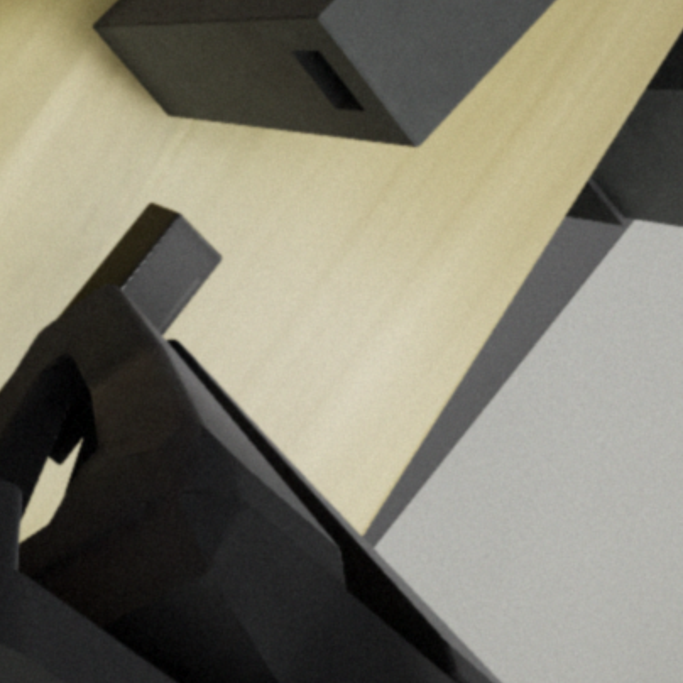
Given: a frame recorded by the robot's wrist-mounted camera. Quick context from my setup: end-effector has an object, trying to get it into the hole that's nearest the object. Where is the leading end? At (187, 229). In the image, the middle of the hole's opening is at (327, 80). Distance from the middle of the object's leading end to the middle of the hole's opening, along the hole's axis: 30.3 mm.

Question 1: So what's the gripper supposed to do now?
Swing the object's tail end 5° left, pivoting on its leading end. Twist it 11° counterclockwise, as seen from its tail end. Move the object 2.7 mm to the near side. Then slide it straight in.

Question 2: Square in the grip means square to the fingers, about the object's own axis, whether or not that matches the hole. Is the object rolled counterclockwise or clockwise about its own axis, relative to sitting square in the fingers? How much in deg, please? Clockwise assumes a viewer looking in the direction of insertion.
6° clockwise

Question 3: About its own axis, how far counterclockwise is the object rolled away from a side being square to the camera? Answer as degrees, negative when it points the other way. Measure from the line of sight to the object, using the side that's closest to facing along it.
-33

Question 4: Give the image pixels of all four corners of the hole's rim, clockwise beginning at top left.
(289, 50), (318, 50), (365, 111), (335, 108)

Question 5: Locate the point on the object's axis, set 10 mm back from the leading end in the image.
(145, 282)

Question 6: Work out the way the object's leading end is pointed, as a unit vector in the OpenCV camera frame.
[0.61, -0.78, 0.14]

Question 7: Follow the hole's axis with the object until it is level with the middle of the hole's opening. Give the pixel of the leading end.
(324, 86)
